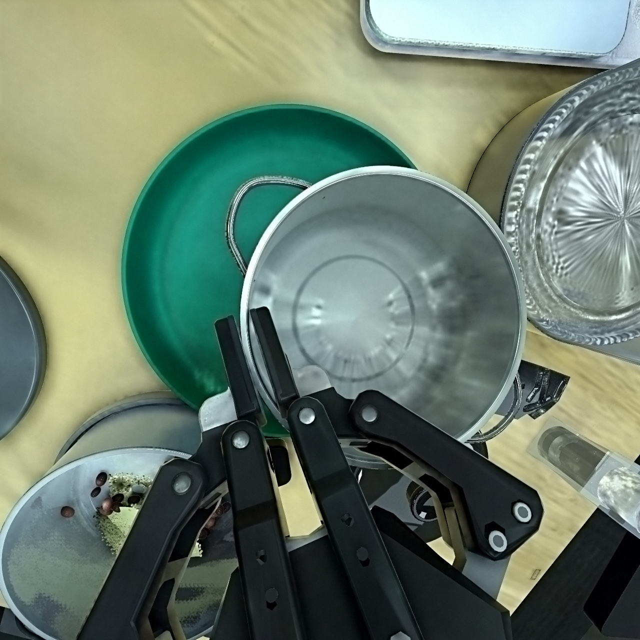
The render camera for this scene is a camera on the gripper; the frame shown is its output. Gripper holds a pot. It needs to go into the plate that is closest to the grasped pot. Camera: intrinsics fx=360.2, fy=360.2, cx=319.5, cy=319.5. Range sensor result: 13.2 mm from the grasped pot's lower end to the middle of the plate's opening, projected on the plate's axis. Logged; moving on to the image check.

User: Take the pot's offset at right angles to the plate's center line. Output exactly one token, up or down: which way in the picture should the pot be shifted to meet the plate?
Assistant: up

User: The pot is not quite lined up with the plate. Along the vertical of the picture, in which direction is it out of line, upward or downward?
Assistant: Downward

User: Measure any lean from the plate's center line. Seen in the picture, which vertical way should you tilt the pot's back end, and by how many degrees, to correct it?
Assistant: Down, 13°

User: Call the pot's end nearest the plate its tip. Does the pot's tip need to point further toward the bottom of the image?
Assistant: No
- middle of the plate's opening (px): [301, 288]
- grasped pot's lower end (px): [354, 318]
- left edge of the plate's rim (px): [126, 293]
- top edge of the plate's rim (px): [299, 108]
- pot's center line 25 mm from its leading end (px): [369, 318]
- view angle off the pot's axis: 17°
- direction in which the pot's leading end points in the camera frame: [-0.19, 0.00, 0.98]
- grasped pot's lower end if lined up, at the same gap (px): [305, 291]
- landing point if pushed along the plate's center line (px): [348, 313]
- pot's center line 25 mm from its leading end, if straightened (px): [369, 330]
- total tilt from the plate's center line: 13°
